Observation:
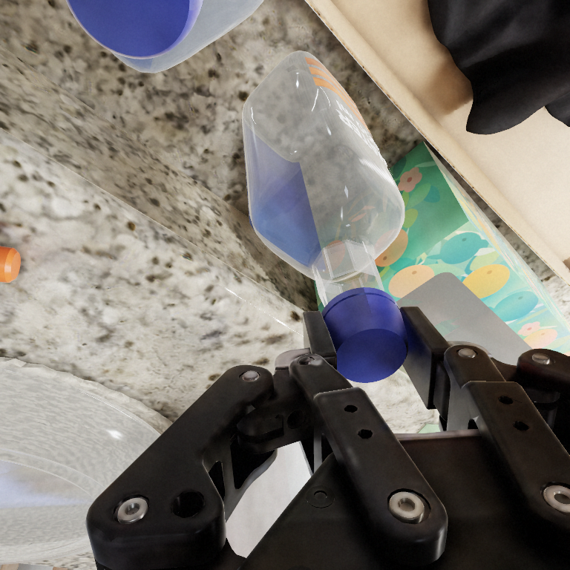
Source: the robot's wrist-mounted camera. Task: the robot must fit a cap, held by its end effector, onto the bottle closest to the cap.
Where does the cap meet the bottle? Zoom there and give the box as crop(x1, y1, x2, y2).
crop(270, 230, 450, 410)
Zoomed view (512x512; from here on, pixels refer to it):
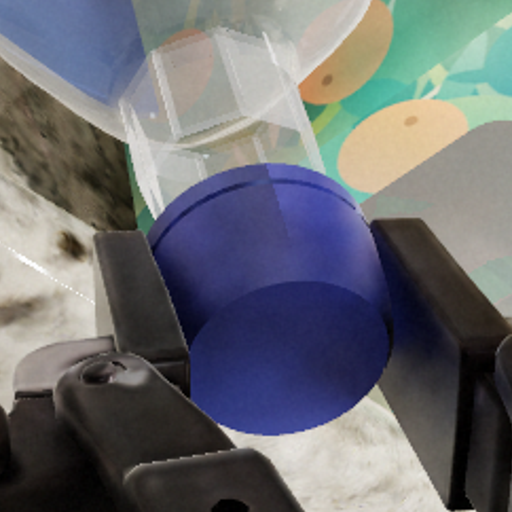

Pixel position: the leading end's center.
(252, 256)

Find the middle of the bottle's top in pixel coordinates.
(232, 178)

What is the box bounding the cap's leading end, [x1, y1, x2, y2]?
[138, 159, 367, 344]

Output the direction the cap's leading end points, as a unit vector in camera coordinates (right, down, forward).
[-0.06, -0.53, 0.85]

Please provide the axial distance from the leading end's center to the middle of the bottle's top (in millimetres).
7.0 mm

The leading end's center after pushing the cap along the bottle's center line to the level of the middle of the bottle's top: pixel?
(241, 219)

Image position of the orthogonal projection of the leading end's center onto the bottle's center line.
(243, 215)

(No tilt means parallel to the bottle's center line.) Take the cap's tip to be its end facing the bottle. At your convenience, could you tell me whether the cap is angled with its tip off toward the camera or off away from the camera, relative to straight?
Away

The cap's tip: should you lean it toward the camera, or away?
toward

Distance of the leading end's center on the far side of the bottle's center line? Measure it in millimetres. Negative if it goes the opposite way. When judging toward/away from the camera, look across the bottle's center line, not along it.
8.6

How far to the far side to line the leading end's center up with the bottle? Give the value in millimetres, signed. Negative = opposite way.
-8.6
